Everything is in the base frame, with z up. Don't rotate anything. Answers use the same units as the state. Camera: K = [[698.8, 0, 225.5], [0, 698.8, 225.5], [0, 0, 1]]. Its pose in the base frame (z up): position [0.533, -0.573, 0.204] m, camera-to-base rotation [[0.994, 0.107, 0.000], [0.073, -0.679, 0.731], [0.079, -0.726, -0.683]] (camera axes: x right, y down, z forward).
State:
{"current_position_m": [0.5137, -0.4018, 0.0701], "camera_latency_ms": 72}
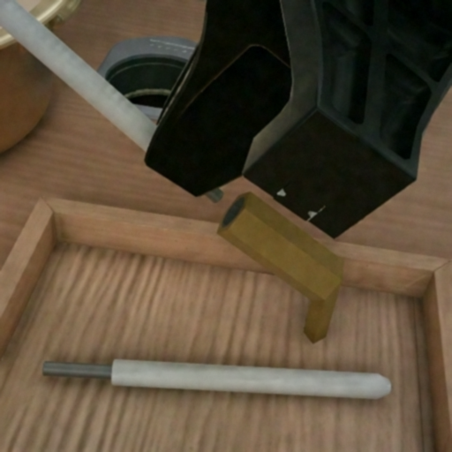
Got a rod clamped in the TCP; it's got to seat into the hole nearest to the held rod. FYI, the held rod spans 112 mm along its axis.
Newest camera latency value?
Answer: 72 ms
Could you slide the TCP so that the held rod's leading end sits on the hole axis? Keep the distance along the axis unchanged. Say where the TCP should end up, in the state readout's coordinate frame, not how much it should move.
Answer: [0.5136, -0.4038, 0.0703]
